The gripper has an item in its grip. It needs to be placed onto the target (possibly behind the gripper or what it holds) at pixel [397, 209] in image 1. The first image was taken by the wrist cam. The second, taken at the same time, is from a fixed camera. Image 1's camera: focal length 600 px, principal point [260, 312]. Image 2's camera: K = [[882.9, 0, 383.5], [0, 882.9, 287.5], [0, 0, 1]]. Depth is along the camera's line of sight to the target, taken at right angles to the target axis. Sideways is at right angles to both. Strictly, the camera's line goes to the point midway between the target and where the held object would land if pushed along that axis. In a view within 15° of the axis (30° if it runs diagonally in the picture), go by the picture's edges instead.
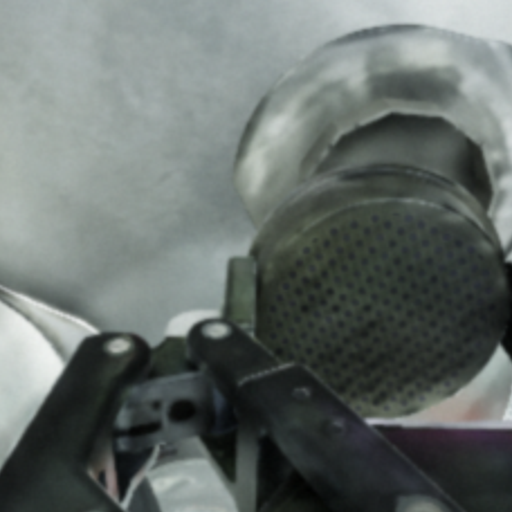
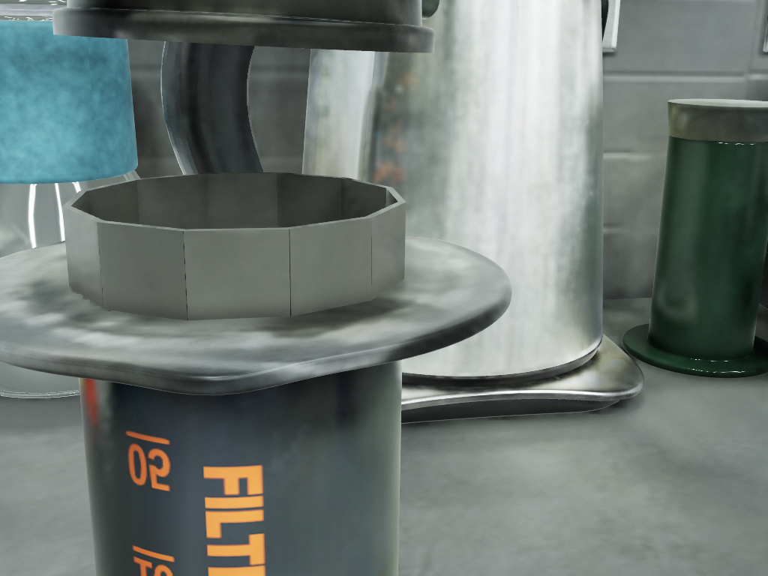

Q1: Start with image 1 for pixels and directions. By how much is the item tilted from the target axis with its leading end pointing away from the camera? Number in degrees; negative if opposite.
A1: 1
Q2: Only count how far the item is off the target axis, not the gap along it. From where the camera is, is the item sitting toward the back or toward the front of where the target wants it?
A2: back
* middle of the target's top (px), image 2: [239, 196]
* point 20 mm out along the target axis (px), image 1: [413, 234]
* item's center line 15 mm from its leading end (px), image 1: [379, 314]
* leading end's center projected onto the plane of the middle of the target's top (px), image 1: [353, 249]
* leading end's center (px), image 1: [369, 288]
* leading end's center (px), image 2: [249, 46]
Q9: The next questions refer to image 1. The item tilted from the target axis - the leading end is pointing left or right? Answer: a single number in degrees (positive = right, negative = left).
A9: 1
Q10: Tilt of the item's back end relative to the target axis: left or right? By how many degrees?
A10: left, 1°
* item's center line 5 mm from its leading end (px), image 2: [249, 20]
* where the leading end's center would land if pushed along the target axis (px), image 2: [253, 181]
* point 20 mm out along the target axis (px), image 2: [235, 88]
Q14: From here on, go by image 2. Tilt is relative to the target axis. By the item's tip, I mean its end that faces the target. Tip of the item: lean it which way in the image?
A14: Right
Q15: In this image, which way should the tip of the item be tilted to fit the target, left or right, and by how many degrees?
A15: Right, 2 degrees
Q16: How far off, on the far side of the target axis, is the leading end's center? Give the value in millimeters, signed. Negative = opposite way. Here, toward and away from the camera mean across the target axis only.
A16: 18.3
